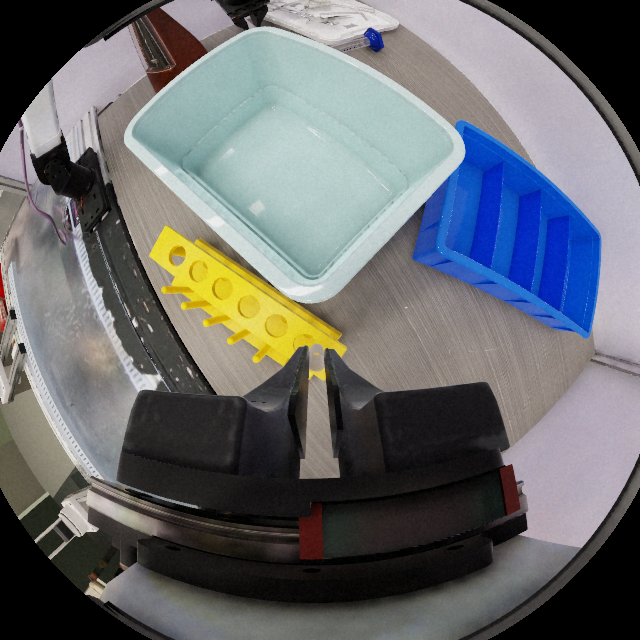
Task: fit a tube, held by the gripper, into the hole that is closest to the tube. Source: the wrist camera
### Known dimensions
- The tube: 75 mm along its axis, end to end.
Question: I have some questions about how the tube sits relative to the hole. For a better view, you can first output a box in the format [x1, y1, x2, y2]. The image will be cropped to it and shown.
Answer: [270, 280, 370, 380]
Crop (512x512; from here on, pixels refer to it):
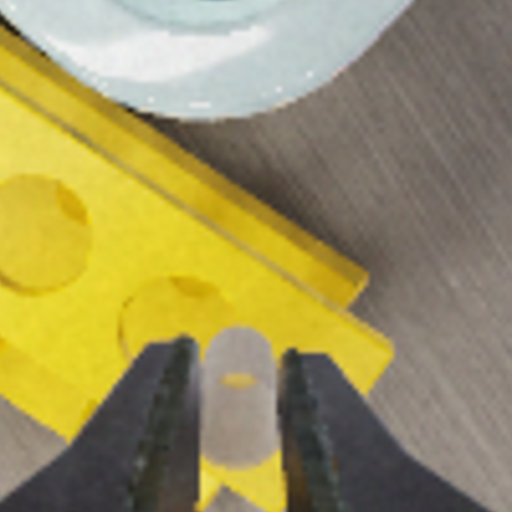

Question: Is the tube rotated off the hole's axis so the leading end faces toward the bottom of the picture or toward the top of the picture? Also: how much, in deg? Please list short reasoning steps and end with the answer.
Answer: Leading end at (239, 356)
50 mm back along its center line: (238, 392)
If it were straight, that would be at (234, 440)
The difference has a component of 47.1 px toward the top of the picture
At about 7.13 px/mm, that's 47.1 / 7.13 = 6.6 mm
Its back end leans asin(6.6 / 50) = 8° that way, so its leading end points toward the bottom of the picture
=> down, 8°

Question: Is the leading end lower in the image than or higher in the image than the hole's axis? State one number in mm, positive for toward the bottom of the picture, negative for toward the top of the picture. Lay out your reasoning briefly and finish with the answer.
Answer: Leading end at (239, 356), hole at (179, 334)
Gap along the axis ≈ 9.7 mm
Pushed straight in, it lands at (240, 344)
Its miss has a component of 9.6 px toward the bottom of the picture
Scale that way ≈ 5.41 px/mm
Offset = 9.6 / 5.41 = 1.8 mm
=> 1.8

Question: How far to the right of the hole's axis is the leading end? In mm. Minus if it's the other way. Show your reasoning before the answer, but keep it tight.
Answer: Leading end at (239, 356), hole at (179, 334)
Gap along the axis ≈ 9.7 mm
Pushed straight in, it lands at (240, 344)
Its miss has a component of 61.2 px to the right
Scale that way ≈ 5.54 px/mm
Offset = 61.2 / 5.54 = 11.0 mm
=> 11.0

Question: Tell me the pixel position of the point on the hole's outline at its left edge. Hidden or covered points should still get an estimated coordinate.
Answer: (119, 333)

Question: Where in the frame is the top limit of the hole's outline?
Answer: (178, 274)

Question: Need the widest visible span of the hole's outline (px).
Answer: 120 px

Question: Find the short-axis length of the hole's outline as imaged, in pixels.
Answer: 116 px

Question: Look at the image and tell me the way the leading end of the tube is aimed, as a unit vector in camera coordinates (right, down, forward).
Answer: [-0.01, 0.02, 1.00]
